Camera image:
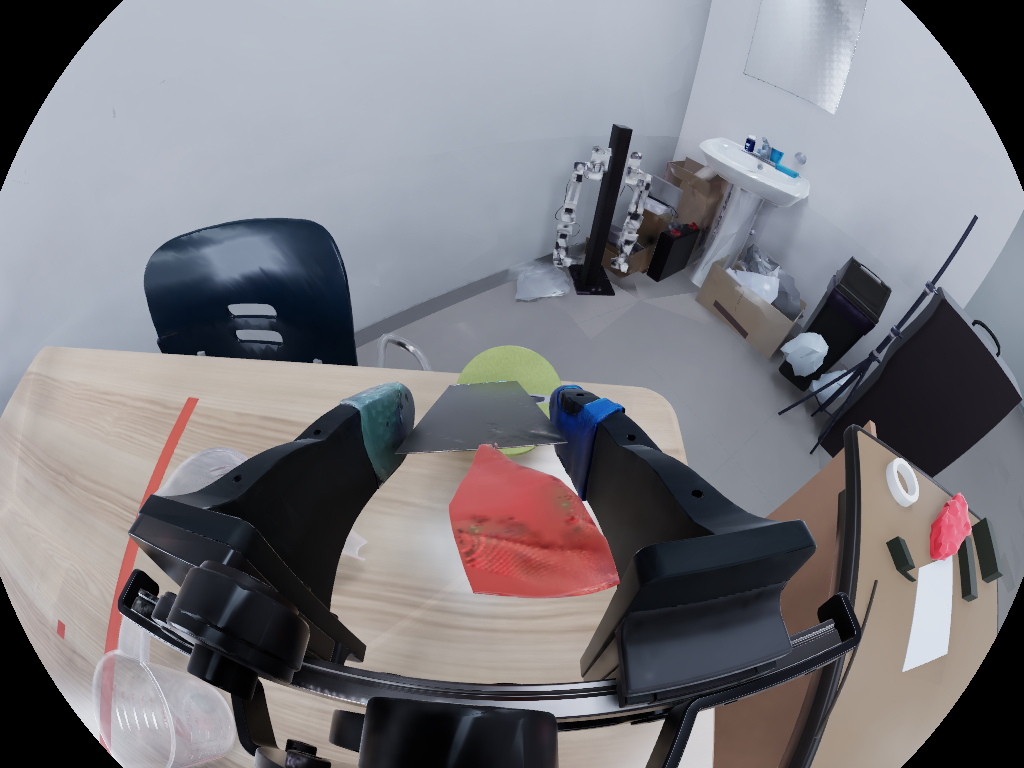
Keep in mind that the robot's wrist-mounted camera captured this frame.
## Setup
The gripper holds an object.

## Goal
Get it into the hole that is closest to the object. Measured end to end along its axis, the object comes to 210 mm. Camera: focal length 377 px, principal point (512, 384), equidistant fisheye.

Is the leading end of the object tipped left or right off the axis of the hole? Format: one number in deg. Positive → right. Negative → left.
-1
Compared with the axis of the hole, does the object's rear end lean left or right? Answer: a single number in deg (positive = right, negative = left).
1
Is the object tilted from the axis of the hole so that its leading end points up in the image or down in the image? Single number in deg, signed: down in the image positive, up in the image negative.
-1
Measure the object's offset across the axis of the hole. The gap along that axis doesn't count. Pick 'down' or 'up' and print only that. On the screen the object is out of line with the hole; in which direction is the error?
up
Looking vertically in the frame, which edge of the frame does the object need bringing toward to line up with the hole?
The bottom edge
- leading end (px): (483, 383)
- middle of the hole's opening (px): (509, 401)
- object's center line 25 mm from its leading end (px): (483, 387)
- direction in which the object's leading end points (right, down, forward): [-0.09, -0.10, 0.99]
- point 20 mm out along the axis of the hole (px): (511, 405)
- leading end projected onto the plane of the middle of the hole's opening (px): (483, 381)
